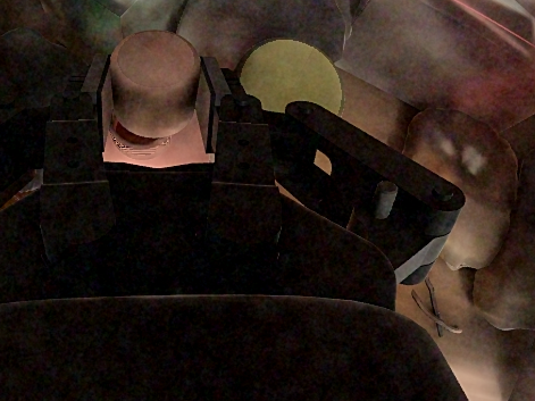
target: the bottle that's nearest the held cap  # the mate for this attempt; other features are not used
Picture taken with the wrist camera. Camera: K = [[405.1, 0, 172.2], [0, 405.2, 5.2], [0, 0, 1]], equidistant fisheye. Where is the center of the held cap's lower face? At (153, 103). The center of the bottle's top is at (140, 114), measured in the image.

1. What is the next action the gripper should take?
Tilt the held cap's rear end 16.8° towards the camera, pivoting on its bottom. Move the held cap 5.6 mm left and 2.6 mm towards the camera. Then push it straight on.
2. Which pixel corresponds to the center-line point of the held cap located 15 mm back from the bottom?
(154, 80)
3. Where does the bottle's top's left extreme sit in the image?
(105, 115)
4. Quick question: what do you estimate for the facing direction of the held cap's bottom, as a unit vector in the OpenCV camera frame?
[-0.06, 0.77, 0.64]
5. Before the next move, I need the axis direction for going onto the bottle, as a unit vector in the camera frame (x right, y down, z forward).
[-0.05, 0.55, 0.83]
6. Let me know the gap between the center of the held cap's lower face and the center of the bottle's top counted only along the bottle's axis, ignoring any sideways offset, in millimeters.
6.4
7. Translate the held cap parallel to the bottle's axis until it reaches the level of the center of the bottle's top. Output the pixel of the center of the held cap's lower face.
(153, 108)
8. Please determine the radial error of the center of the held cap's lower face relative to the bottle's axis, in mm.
6.2
